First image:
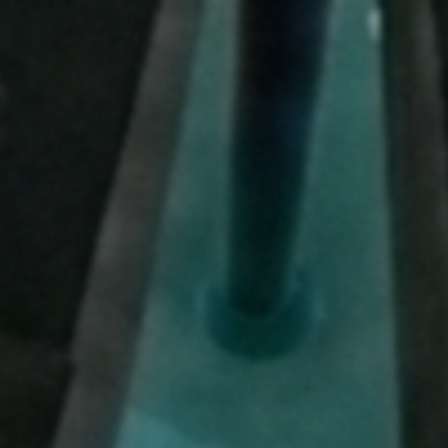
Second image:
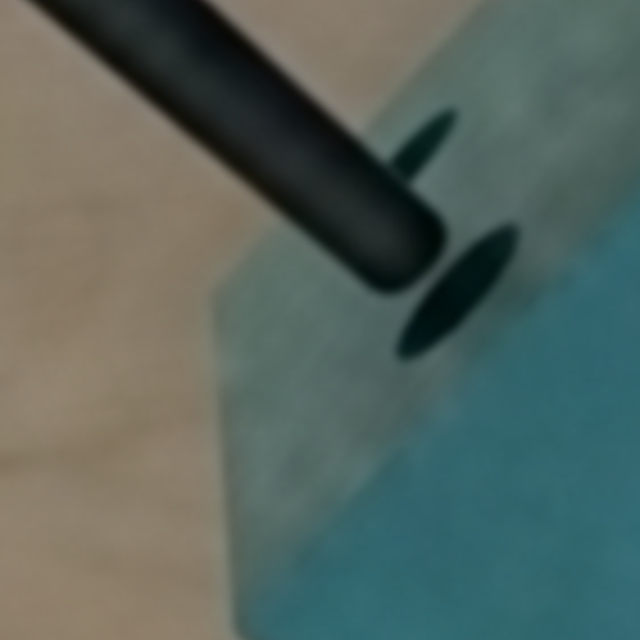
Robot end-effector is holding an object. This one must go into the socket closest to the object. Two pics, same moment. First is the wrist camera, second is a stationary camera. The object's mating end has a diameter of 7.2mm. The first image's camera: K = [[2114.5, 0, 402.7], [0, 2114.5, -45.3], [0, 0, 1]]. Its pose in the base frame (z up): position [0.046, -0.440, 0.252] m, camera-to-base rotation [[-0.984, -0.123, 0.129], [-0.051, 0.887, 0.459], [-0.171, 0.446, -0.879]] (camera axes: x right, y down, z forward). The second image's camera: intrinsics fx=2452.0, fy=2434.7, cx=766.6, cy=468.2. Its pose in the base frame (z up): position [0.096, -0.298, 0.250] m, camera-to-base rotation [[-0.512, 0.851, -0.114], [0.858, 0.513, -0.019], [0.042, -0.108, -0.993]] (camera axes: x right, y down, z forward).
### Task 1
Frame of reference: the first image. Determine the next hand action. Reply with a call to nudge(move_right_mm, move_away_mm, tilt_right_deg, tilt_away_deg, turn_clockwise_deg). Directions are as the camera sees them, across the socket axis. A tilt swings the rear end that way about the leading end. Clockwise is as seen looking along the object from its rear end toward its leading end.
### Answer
nudge(0.4, 0.3, -1, 1, 0)
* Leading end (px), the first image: (256, 294)
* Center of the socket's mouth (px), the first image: (259, 304)
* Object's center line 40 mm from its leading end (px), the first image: (280, 53)
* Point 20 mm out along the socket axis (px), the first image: (267, 194)
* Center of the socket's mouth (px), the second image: (457, 291)
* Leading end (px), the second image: (424, 269)
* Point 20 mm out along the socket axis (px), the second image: (205, 76)
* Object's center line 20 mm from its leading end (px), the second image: (172, 46)
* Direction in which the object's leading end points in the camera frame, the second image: [0.68, 0.62, 0.40]
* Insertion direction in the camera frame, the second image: [0.69, 0.61, 0.40]
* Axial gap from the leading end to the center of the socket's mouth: 2.6 mm
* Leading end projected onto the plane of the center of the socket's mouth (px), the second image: (455, 295)
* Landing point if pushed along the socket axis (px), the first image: (255, 307)
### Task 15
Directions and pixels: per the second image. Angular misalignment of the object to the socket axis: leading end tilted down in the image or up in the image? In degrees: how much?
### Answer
Down, 0.9°
